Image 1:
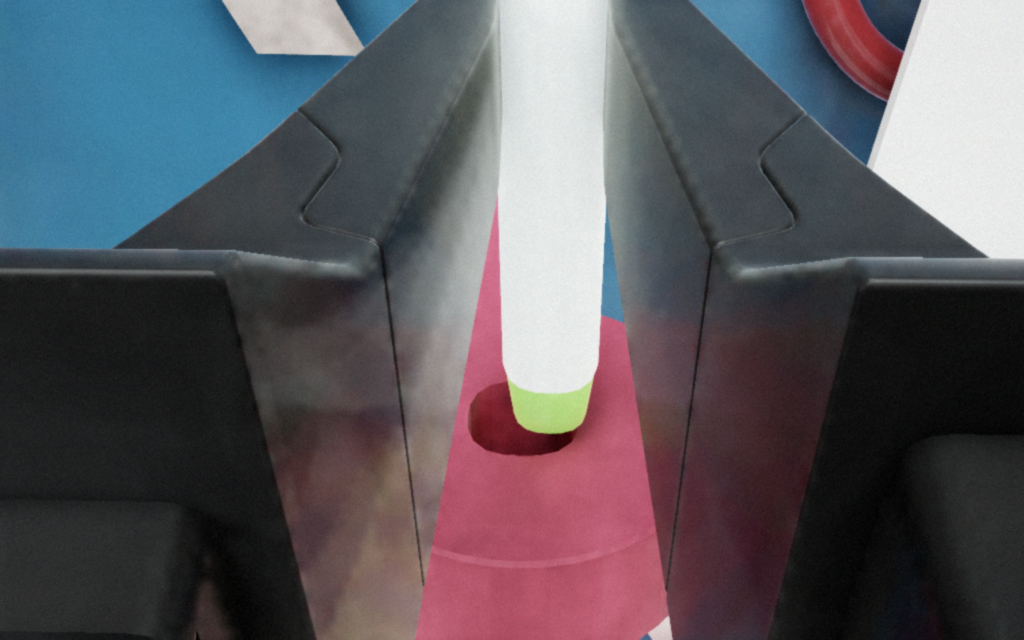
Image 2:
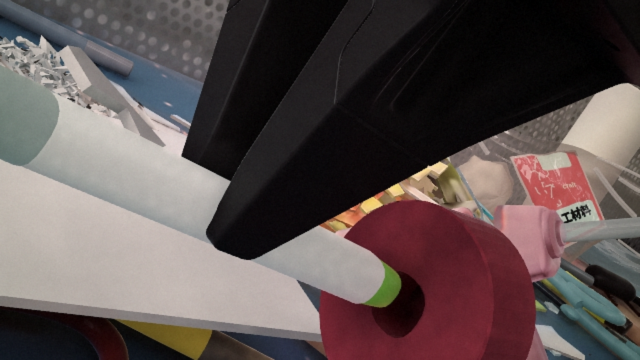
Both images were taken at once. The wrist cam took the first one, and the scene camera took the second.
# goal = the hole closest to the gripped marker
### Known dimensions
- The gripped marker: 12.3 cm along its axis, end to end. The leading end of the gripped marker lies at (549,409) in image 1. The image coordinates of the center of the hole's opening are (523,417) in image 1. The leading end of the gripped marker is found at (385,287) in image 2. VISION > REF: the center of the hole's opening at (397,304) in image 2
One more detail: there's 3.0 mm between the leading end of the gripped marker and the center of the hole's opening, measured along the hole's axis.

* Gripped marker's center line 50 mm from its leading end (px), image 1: (553,82)
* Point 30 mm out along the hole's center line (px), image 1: (521,222)
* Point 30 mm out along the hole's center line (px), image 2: (309,289)
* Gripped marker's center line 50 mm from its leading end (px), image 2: (243,223)
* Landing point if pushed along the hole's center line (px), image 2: (392,288)
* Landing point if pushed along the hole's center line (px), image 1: (549,427)
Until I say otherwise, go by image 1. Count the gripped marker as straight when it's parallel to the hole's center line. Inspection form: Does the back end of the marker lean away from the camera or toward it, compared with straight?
The back end leans 9° toward the camera.
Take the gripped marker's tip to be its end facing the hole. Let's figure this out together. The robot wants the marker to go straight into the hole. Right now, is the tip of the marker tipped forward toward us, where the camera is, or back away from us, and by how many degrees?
Back away from us, 9 degrees.
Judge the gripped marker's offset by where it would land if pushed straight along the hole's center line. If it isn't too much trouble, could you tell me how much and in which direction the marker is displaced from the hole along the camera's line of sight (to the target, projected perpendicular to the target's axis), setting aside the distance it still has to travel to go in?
2 mm toward the camera
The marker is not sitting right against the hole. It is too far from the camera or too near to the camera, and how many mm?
Too near to the camera, by 2 mm.
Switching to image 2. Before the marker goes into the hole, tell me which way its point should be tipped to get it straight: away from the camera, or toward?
Toward
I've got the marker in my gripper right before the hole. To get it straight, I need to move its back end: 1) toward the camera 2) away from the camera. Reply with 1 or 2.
2
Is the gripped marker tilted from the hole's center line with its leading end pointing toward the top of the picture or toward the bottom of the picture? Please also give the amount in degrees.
Down, 8 deg
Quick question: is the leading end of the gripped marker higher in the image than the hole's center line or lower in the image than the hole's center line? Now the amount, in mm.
Higher, 3 mm
